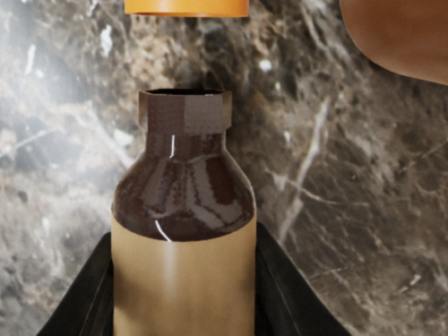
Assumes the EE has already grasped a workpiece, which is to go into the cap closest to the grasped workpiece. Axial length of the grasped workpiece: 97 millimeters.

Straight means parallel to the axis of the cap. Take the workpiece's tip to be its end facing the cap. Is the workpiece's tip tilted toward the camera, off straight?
No.

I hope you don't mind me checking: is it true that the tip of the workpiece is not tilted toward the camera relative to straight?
Yes

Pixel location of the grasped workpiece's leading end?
(185, 91)

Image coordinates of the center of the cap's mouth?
(186, 15)

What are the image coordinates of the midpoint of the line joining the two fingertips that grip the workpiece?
(183, 243)

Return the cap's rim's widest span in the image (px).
107 px

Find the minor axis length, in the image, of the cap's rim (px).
4 px

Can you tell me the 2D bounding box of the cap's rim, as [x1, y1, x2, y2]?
[133, 12, 240, 17]

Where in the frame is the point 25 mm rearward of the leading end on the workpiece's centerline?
(184, 174)

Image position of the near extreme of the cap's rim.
(186, 12)

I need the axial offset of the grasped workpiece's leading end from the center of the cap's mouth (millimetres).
22 mm

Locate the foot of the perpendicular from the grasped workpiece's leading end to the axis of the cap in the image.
(185, 94)

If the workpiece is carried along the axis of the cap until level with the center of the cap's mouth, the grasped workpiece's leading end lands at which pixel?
(186, 15)
